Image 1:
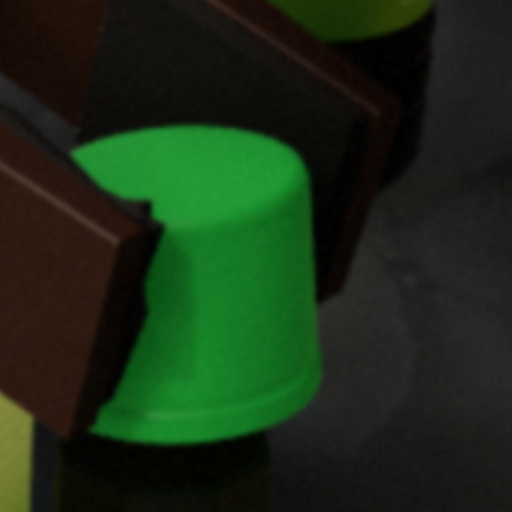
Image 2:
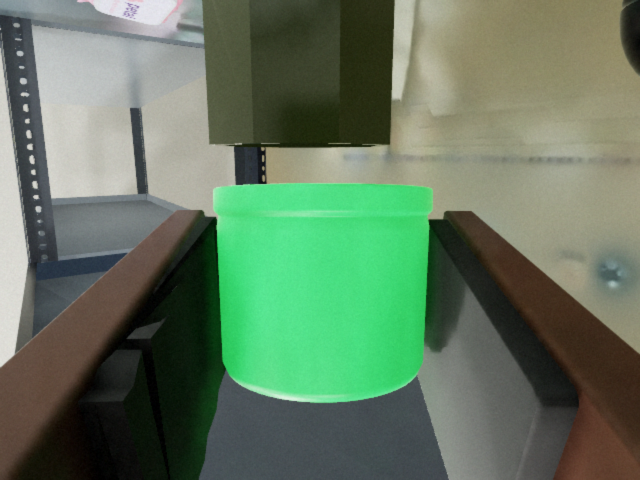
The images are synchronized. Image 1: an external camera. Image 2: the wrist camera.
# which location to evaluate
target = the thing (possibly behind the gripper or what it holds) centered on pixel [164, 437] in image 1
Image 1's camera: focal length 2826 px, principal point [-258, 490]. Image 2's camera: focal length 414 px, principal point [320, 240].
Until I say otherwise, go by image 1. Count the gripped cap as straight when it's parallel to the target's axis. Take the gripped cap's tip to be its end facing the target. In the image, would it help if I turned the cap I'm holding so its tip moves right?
No

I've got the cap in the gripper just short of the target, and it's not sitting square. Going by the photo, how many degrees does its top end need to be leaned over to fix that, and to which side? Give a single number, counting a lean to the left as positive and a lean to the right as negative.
-6°

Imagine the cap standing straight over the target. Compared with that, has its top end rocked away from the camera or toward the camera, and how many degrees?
Away from the camera, 5 degrees.

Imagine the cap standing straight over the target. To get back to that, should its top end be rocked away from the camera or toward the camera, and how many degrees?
Toward the camera, 5 degrees.

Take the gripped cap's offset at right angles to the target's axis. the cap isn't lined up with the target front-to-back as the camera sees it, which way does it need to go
forward, toward the camera

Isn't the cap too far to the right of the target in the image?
Yes
